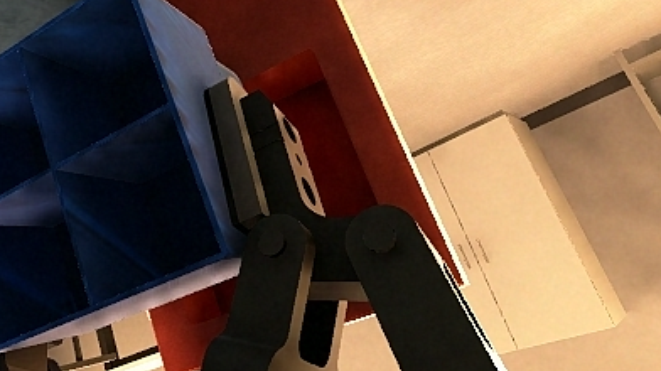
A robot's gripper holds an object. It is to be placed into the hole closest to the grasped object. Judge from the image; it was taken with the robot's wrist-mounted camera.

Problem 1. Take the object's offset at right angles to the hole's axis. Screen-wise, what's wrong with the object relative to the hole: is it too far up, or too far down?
It's too far down on the screen.

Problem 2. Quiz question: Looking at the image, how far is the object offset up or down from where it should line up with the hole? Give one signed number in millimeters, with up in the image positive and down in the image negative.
-7.8 mm

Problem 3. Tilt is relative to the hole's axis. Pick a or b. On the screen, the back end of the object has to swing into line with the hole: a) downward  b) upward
b

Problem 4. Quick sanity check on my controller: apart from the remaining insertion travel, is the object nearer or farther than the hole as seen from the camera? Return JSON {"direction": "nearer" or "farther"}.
{"direction": "farther"}

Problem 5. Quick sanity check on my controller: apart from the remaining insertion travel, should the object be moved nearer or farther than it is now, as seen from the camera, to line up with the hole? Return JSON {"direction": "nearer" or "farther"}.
{"direction": "nearer"}
